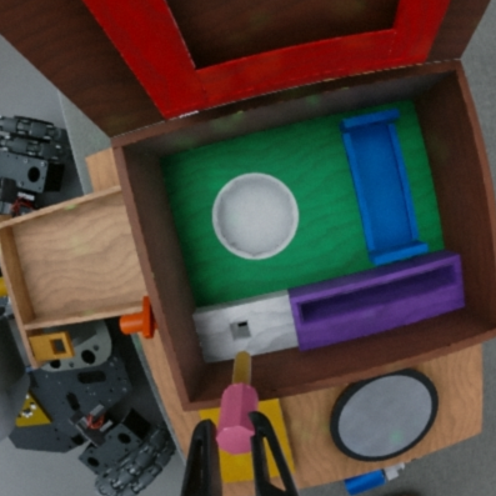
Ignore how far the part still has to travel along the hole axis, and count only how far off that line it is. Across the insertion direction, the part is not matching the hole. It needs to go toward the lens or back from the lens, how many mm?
Toward the lens, 2.2 mm.
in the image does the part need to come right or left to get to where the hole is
left
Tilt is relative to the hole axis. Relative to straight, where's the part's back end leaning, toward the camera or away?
It's leaning away from the camera.
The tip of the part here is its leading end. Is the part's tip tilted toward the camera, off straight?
Yes.
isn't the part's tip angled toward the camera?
yes
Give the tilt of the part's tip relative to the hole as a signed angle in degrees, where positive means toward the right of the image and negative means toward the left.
-2.8°
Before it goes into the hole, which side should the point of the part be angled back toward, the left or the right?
It should be angled back toward the right.
